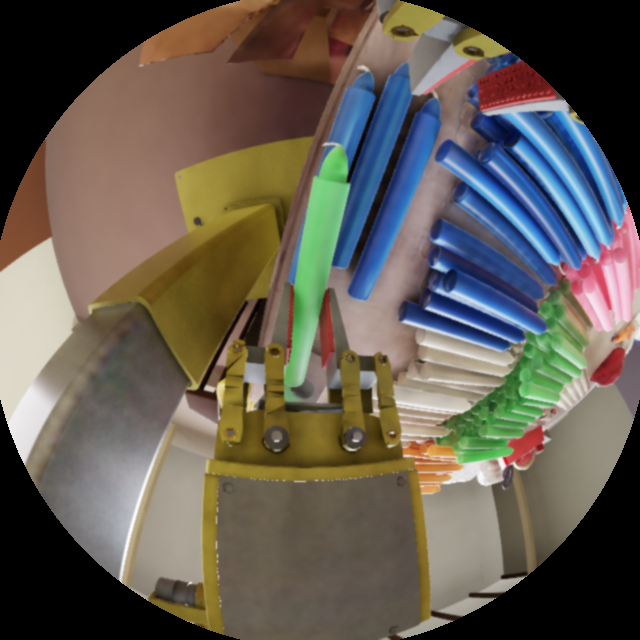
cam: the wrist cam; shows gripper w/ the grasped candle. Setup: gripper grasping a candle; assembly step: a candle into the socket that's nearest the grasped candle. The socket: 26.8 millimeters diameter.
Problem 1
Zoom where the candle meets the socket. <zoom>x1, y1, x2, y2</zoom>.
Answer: <zoom>240, 320, 350, 430</zoom>
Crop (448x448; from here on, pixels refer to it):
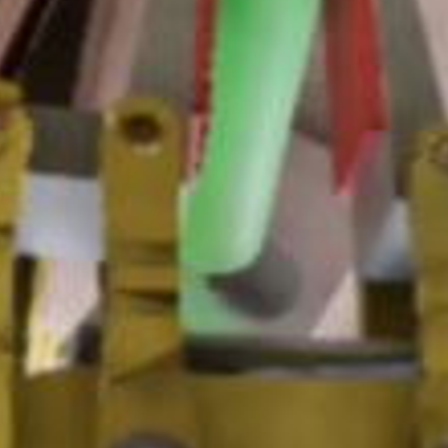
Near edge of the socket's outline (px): (239, 316)
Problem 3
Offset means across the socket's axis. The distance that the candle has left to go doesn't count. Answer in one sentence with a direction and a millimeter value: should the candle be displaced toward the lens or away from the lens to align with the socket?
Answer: It should be displaced 4.9 mm away from the lens.
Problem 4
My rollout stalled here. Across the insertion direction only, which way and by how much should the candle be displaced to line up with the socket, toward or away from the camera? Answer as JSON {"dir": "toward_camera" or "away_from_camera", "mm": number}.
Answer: {"dir": "away_from_camera", "mm": 4.9}
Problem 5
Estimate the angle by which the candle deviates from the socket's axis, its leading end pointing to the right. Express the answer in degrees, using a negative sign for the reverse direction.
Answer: 6
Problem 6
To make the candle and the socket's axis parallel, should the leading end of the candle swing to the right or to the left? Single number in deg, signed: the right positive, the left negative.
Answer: -6
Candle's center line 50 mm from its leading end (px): (241, 90)
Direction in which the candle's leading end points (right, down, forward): [-0.19, 0.80, 0.57]
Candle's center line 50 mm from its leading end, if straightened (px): (263, 100)
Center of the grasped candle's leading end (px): (215, 238)
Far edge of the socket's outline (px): (267, 239)
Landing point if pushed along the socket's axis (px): (202, 273)
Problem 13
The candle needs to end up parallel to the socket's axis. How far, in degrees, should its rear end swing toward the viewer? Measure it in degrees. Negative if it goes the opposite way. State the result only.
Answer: 1
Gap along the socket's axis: 16.1 mm
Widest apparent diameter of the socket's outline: 102 px
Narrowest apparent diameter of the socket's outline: 80 px
